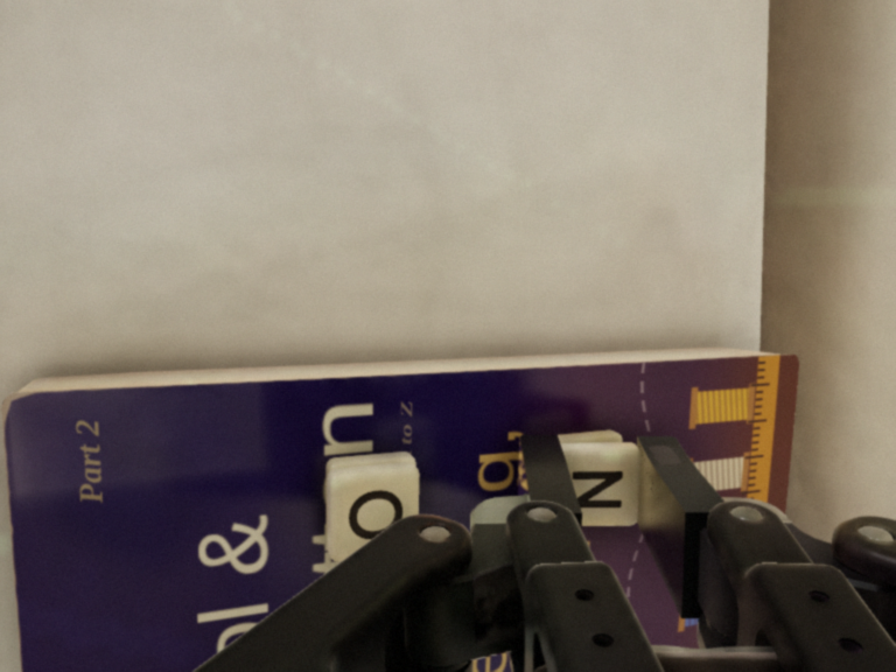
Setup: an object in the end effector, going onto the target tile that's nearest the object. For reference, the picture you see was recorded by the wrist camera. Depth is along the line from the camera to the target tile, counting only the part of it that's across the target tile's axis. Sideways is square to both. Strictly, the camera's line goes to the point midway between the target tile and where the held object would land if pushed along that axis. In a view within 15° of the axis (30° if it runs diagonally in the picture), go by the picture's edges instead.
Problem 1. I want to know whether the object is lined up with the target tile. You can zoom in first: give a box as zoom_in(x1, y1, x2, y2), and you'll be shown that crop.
zoom_in(490, 400, 670, 580)
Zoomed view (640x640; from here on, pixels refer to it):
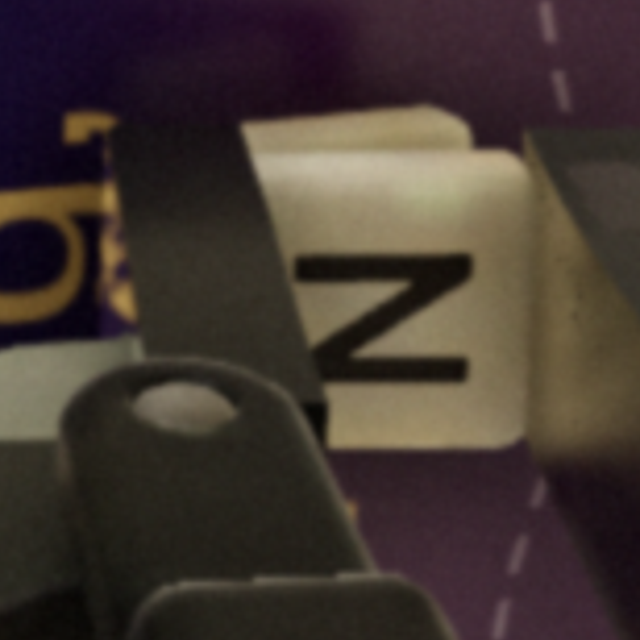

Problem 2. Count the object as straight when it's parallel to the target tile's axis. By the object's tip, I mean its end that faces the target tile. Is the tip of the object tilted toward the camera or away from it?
away

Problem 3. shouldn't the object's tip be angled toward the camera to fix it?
yes

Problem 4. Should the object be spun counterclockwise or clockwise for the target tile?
Clockwise

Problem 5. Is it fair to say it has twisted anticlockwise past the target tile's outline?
Yes

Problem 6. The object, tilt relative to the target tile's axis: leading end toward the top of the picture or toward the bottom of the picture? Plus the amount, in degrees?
Up, 17.0 degrees

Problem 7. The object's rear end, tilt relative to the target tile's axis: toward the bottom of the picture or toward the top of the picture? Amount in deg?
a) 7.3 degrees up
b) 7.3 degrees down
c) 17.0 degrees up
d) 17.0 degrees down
d

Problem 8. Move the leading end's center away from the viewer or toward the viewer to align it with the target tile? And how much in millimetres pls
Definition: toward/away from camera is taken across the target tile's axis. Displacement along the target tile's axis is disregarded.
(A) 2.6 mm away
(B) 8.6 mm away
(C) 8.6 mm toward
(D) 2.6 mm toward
A

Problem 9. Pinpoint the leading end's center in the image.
[370, 286]

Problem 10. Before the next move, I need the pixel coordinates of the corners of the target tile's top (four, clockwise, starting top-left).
[227, 143], [481, 118], [466, 388], [216, 423]

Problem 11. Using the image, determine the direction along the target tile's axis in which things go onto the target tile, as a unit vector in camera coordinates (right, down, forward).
[-0.34, -0.15, 0.93]

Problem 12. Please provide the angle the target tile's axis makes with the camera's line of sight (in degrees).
36.6 degrees

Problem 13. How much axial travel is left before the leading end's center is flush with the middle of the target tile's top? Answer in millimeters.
6.2 mm

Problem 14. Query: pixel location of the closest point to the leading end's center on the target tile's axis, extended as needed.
[399, 301]

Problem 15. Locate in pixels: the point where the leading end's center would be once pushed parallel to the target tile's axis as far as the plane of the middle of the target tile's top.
[321, 255]

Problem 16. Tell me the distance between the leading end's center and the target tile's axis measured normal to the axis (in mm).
2.6 mm
